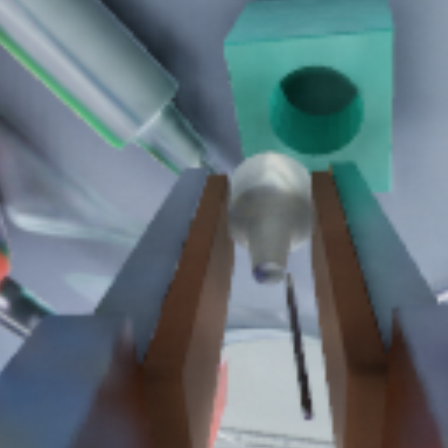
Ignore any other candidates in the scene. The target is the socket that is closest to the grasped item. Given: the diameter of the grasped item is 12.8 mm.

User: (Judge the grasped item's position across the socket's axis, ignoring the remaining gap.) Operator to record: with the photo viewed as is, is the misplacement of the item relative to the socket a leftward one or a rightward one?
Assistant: Leftward

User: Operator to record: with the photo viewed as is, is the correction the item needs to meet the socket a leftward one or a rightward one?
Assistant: Rightward

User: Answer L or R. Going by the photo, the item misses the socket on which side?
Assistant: L

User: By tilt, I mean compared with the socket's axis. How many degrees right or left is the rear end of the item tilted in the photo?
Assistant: 5.9° right.

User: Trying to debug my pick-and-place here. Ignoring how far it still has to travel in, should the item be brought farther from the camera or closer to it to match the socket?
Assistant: Closer
